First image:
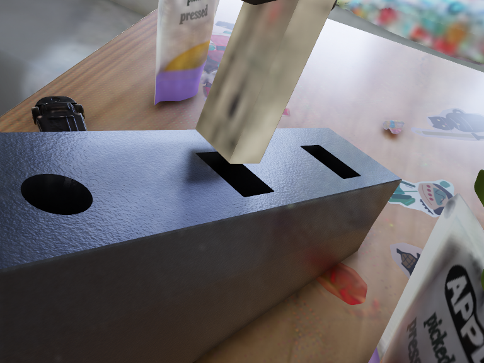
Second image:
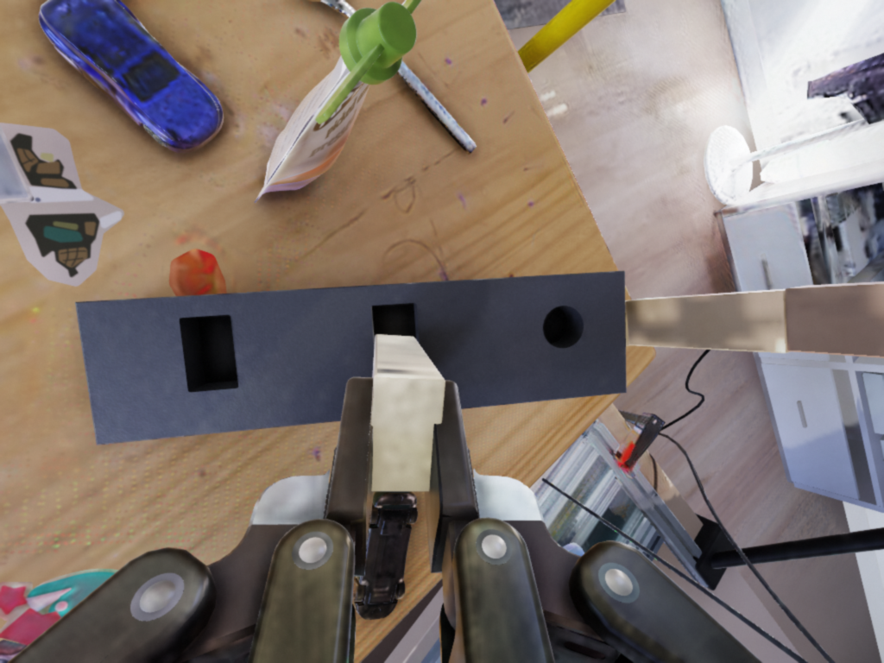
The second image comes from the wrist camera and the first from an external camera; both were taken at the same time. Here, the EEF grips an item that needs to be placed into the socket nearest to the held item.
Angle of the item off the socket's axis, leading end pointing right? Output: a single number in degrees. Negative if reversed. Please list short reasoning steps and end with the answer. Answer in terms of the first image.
Leading end at (226, 146)
50 mm back along its center line: (279, 18)
If it were straight, that would be at (282, 20)
The difference has a component of 4.1 px left
At about 3.0 px/mm, that's 4.1 / 3.0 = 1.4 mm
Its back end leans asin(1.4 / 50) = 2° that way, so its leading end points right
Answer: 2

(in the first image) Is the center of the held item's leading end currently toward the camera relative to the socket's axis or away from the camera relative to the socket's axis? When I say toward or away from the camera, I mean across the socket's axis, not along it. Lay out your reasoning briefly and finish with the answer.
Leading end at (226, 146), socket at (234, 172)
Gap along the axis ≈ 4.8 mm
Pushed straight in, it lands at (222, 157)
Its miss has a component of 8.5 px away from the camera
Scale that way ≈ 1.11 px/mm
Offset = 8.5 / 1.11 = 7.7 mm
Answer: away

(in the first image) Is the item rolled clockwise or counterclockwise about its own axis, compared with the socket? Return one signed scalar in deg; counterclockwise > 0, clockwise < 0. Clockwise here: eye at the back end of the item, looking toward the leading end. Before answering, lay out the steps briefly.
Across its leading end, its midline runs from (211, 146) to (241, 147)
Matched to the socket, that would run from (212, 147) to (239, 145)
So it's rolled about 8° clockwise
Answer: -8

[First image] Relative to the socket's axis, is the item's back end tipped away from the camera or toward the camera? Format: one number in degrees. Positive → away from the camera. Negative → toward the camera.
0
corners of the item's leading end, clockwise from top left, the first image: (194, 129), (224, 131), (260, 164), (229, 164)
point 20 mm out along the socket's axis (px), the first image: (256, 125)
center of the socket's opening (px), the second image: (396, 339)
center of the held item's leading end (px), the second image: (392, 367)
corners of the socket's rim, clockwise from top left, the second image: (370, 305), (416, 302), (421, 372), (376, 376)
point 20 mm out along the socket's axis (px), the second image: (398, 346)
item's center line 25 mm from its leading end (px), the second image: (395, 382)
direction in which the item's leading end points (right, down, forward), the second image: [-0.16, -0.12, 0.98]
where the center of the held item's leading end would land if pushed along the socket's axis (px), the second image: (392, 365)
